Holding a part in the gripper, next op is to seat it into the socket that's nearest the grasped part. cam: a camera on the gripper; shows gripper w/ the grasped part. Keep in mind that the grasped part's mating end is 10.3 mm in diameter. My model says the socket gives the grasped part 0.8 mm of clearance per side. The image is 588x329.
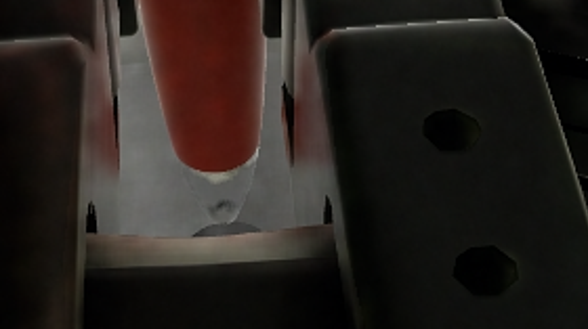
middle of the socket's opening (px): [228, 258]
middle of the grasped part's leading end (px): [223, 215]
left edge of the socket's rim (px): [180, 264]
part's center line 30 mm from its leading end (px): [207, 49]
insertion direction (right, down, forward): [0.10, 0.77, 0.63]
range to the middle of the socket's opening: 20.1 cm
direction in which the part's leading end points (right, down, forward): [0.07, 0.72, 0.69]
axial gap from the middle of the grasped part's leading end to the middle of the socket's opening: 7.5 mm
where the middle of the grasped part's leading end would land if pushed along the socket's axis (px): [228, 255]
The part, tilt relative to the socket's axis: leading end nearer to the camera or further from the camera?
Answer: further
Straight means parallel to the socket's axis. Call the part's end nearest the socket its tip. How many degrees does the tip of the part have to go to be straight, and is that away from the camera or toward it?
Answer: 4.6°, toward the camera
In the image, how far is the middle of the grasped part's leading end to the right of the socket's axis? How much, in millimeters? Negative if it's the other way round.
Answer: 0.1
